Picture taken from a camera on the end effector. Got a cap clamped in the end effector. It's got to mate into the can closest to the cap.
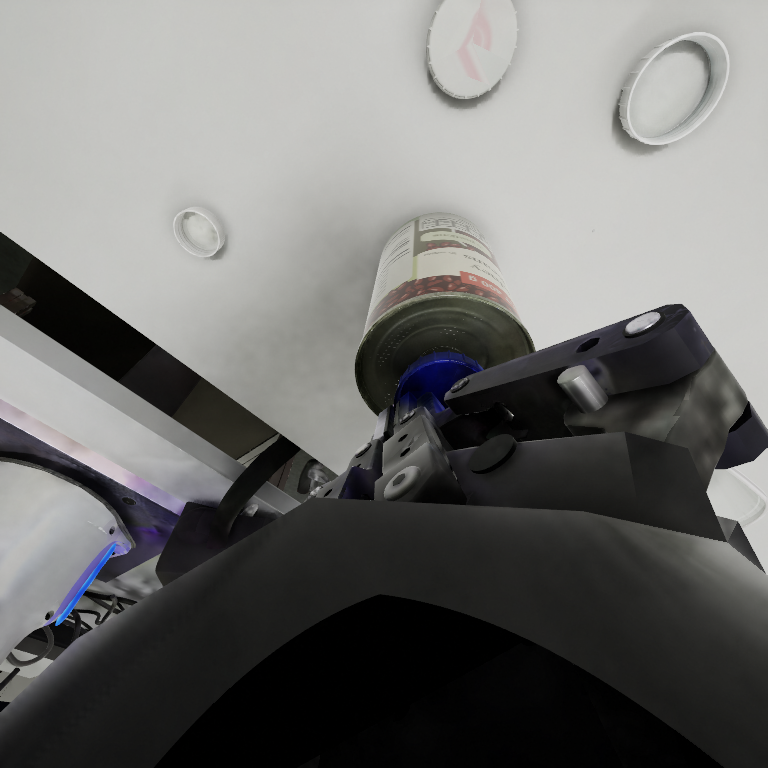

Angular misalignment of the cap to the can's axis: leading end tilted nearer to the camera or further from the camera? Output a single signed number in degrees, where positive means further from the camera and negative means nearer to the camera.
14

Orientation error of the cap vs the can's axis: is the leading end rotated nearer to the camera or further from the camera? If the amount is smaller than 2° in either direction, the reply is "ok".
further

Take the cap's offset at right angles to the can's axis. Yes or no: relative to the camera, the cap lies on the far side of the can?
Yes

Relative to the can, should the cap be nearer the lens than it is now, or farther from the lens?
Nearer

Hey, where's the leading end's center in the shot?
(444, 394)

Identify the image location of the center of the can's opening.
(443, 377)

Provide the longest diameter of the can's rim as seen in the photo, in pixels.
178 px

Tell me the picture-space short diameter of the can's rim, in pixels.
139 px

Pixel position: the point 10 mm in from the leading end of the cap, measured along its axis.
(444, 406)

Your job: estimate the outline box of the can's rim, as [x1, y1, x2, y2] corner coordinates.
[357, 297, 534, 436]

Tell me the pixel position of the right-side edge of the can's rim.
(534, 370)

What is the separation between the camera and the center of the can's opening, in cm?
15.9 cm

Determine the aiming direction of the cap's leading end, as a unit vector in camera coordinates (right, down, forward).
[0.11, -0.42, 0.90]

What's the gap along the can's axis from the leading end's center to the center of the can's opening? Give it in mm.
6.4 mm

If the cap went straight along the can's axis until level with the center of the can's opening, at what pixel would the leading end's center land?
(443, 384)

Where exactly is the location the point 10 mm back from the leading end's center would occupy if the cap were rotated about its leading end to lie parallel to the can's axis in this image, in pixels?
(445, 411)

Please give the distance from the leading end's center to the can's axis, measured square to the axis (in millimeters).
3.9 mm
